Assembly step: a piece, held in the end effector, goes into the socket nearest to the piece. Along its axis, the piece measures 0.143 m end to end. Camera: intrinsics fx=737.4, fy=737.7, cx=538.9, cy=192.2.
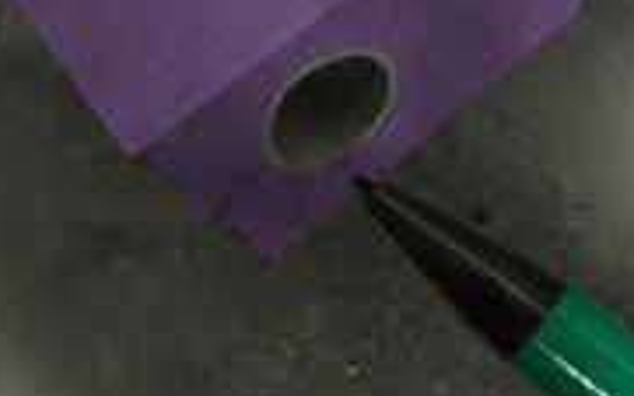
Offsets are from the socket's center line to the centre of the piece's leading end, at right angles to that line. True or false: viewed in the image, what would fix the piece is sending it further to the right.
True
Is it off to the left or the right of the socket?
left
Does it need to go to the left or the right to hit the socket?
right
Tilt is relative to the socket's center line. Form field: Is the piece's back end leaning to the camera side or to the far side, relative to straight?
The back end leans 17° to the far side.
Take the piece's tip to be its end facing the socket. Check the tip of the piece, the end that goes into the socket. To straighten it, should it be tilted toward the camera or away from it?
Away from it
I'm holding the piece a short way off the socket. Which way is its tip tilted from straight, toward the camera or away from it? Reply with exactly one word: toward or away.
toward
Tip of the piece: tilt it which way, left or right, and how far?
10° to the right
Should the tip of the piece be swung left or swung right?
It should be swung right.
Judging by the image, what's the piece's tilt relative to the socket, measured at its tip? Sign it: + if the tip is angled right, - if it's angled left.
-10°
